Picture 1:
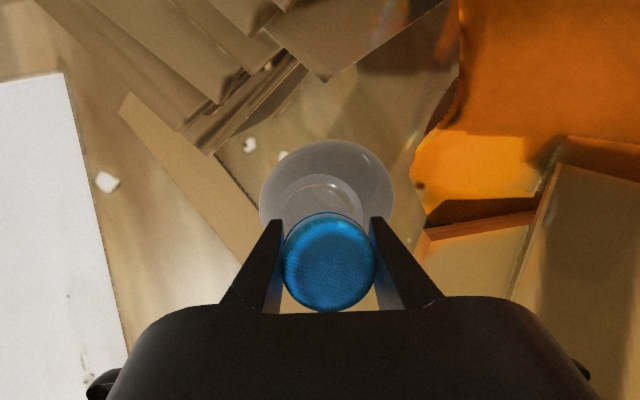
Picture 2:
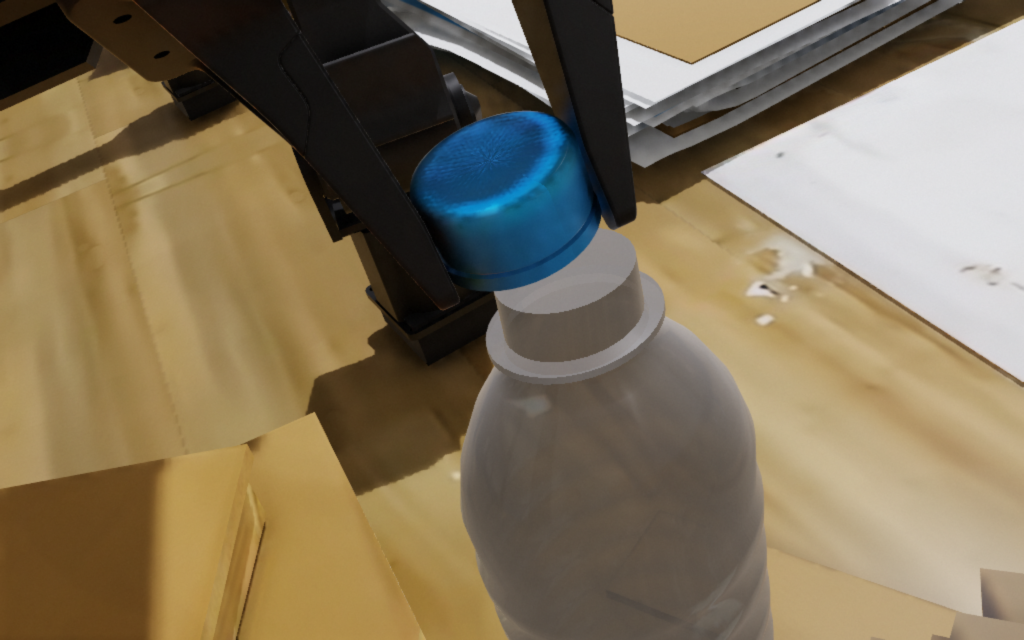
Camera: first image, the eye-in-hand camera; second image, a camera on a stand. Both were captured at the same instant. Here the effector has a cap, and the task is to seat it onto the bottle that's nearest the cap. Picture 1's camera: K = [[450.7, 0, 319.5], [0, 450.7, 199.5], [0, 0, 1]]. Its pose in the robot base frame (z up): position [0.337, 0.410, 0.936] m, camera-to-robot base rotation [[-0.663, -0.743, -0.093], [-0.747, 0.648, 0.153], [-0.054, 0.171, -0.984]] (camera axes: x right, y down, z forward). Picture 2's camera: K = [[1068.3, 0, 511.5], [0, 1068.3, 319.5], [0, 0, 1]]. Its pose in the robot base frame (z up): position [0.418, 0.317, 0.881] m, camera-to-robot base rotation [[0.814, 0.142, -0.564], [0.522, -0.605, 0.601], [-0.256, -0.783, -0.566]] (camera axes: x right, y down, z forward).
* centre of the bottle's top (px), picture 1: [314, 222]
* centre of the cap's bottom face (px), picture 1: [327, 256]
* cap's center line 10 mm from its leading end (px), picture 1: [328, 262]
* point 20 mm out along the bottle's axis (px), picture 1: [310, 236]
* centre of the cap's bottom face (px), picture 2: [517, 230]
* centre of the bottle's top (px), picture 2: [563, 268]
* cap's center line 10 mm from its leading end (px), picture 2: [499, 188]
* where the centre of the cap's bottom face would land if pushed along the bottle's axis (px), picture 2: [522, 249]
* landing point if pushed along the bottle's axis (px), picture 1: [327, 252]
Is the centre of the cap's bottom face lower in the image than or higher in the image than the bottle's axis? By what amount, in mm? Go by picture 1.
11.1 mm lower
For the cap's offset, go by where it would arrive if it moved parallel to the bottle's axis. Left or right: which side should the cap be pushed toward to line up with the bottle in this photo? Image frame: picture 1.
left
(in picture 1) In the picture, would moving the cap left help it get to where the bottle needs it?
Yes
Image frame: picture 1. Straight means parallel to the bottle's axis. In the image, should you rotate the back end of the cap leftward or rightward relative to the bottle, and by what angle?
Leftward, 5°
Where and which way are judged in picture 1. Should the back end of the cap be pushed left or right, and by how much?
Left, 5°
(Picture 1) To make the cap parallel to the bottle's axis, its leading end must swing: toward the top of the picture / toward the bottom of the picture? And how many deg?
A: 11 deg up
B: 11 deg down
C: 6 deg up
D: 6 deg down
C
